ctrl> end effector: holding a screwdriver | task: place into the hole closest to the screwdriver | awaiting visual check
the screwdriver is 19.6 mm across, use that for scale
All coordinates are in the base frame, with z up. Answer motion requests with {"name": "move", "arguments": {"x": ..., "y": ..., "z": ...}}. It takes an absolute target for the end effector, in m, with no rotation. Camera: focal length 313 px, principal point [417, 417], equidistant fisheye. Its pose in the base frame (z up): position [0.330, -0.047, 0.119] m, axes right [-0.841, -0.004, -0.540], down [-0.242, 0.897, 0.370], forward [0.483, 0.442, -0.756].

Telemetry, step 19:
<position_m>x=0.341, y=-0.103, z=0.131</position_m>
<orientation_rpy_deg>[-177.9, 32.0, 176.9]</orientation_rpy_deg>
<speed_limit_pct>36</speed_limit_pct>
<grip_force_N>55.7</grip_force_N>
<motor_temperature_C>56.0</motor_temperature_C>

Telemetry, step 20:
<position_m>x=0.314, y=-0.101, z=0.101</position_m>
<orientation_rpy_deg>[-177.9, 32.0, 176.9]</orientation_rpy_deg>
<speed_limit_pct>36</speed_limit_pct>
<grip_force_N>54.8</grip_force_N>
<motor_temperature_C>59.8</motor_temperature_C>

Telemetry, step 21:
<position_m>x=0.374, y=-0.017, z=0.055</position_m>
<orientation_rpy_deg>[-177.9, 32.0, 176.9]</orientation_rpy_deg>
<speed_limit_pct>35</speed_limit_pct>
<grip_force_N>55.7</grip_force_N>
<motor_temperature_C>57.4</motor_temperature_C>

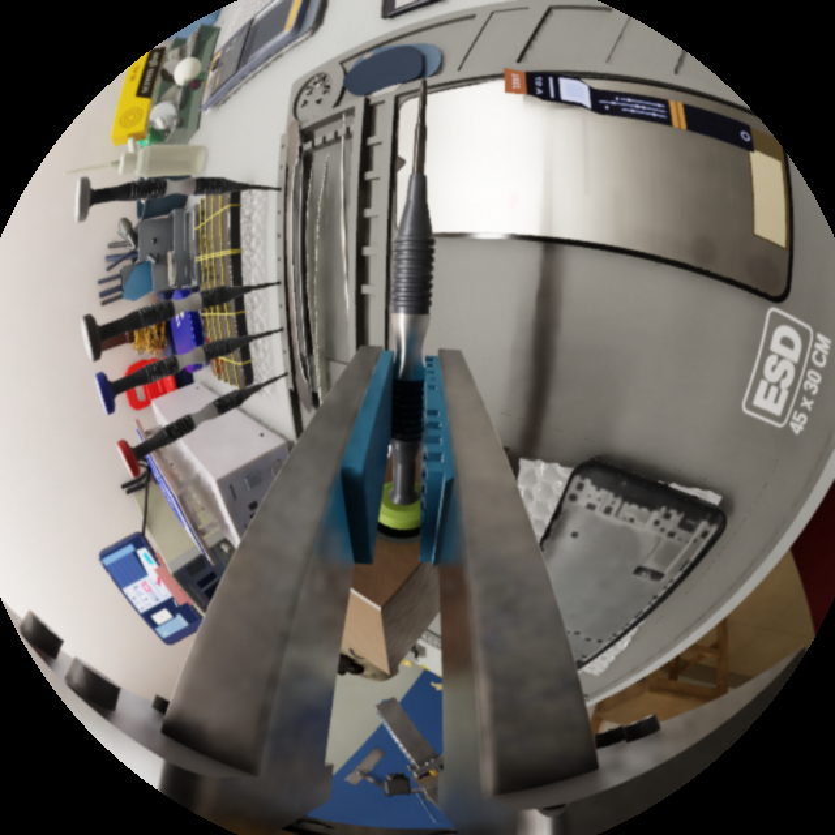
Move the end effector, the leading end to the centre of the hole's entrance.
{"name": "move", "arguments": {"x": 0.374, "y": -0.015, "z": 0.055}}
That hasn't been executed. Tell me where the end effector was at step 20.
x=0.314, y=-0.101, z=0.101
